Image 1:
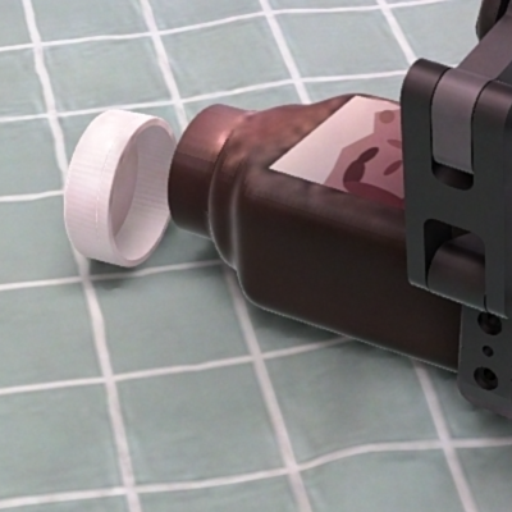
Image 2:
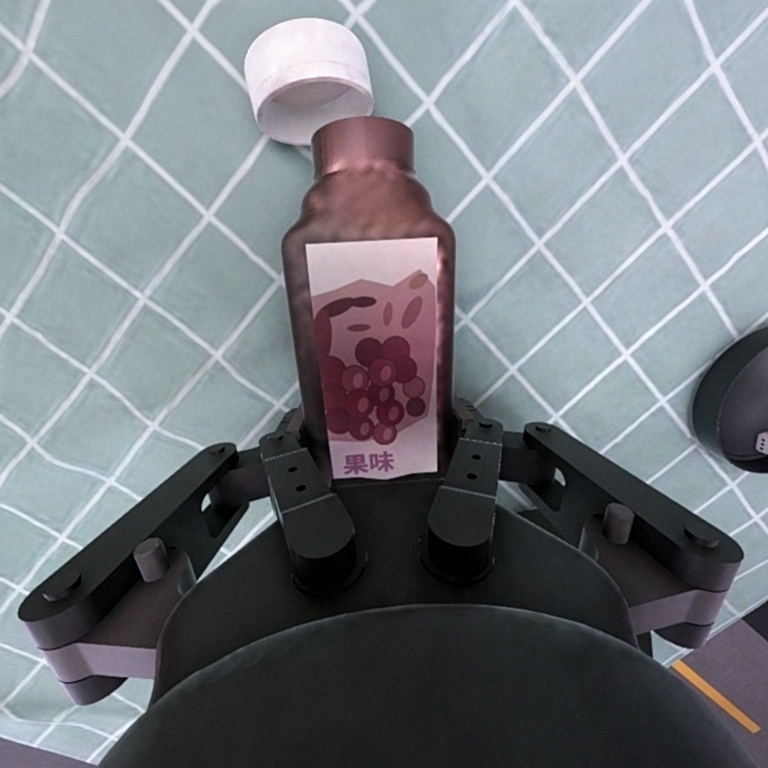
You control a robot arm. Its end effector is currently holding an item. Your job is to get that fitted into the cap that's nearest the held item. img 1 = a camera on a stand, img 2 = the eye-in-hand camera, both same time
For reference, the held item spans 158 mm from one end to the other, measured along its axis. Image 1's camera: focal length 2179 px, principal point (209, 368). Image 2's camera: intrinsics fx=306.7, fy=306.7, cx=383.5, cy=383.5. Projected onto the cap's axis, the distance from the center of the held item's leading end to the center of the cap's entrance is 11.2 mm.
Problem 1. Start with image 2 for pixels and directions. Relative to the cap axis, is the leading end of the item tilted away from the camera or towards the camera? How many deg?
0 degrees

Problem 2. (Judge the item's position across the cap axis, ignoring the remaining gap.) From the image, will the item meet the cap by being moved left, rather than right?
Yes

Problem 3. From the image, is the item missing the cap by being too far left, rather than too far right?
No

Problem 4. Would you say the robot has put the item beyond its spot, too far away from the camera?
No

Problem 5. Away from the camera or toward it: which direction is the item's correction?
Away from the camera.
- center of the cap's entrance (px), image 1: (144, 192)
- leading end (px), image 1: (205, 167)
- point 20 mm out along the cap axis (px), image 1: (211, 207)
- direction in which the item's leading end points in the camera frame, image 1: [-0.83, -0.29, 0.48]
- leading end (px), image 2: (362, 143)
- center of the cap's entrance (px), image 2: (316, 116)
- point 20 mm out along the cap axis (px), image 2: (330, 181)
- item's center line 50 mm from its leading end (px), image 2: (372, 291)
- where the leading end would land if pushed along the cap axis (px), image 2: (356, 104)
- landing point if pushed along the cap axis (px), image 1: (168, 159)

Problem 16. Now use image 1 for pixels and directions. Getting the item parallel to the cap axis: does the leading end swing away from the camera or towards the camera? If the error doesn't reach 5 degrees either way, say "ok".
towards
